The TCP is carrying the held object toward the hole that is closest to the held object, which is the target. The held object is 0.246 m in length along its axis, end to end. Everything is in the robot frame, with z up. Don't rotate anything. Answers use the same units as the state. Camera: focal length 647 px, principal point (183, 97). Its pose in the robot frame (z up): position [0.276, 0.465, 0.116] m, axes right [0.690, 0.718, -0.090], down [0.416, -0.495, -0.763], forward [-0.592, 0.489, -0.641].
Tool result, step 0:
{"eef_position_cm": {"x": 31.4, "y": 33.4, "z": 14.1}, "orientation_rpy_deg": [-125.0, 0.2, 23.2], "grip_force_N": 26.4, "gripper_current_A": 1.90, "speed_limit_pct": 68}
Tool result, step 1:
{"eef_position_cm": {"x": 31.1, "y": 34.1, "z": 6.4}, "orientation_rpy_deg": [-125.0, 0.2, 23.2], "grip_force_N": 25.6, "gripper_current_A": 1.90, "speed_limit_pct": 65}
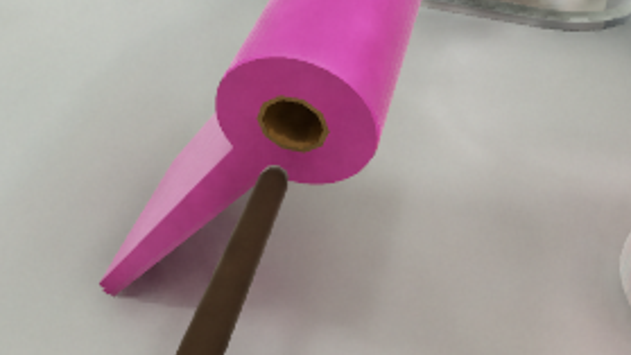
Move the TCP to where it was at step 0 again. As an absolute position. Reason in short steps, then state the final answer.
Now at {"x": 31.1, "y": 34.1, "z": 6.4}
Move by {"x": 0.3, "y": -0.7, "z": 7.7}
x: 31.1 + 0.3 = 31.4
y: 34.1 - 0.7 = 33.4
z: 6.4 + 7.7 = 14.1
Final answer: {"x": 31.4, "y": 33.4, "z": 14.1}
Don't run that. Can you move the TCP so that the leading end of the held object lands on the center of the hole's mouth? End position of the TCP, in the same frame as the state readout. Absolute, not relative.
{"x": 31.1, "y": 34.4, "z": 7.1}
